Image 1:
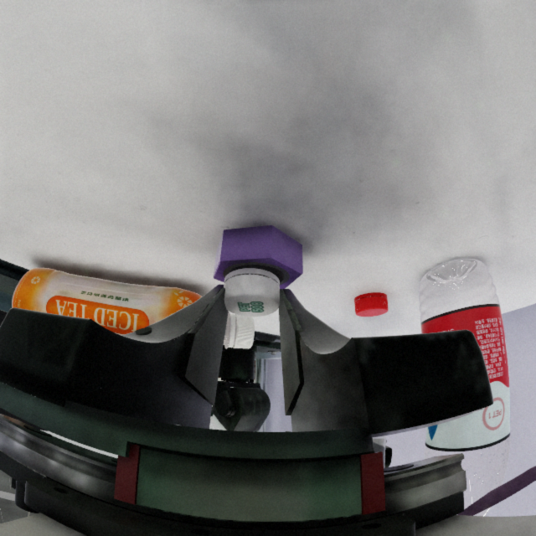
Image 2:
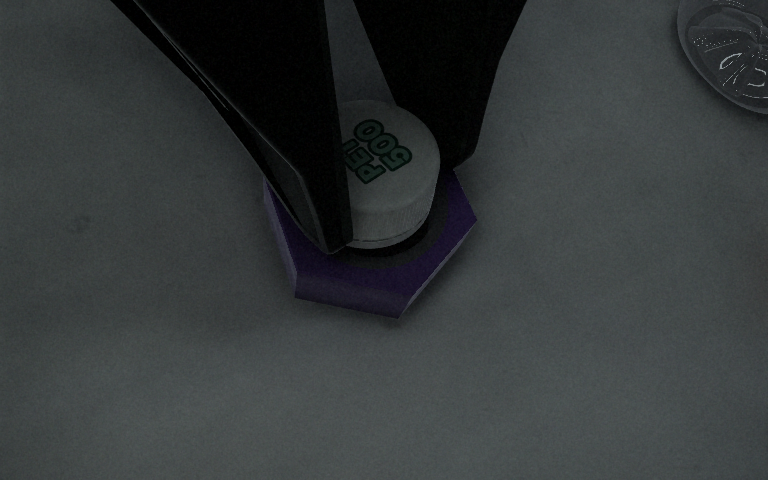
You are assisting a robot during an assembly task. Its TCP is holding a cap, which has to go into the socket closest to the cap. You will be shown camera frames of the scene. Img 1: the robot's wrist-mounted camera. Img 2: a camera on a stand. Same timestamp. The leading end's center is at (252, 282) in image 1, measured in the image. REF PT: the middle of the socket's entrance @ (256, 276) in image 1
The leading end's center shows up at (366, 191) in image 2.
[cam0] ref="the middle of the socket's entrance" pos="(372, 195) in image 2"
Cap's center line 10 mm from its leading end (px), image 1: (251, 299)
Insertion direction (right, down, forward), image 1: [0.03, -0.91, 0.41]
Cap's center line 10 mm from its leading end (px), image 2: (368, 164)
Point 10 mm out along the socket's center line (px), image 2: (378, 174)
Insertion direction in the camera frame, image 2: [-0.16, 0.40, 0.90]
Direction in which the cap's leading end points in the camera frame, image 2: [-0.09, 0.51, 0.86]
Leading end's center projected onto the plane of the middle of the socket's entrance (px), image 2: (363, 199)
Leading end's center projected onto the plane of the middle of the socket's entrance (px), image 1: (252, 276)

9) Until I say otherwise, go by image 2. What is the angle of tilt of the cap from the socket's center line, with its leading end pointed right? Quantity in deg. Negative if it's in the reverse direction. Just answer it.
6

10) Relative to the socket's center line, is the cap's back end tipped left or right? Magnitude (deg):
6° left

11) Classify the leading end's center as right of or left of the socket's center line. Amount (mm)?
2 mm left

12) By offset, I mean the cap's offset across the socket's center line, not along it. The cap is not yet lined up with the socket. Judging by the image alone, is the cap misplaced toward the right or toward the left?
Toward the left

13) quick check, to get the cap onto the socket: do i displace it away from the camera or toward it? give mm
away from the camera, 1 mm

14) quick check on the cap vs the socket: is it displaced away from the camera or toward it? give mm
toward the camera, 1 mm

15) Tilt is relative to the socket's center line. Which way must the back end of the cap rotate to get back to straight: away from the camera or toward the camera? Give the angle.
Toward the camera, 5°

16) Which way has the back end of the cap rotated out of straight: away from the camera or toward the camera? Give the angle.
Away from the camera, 5°
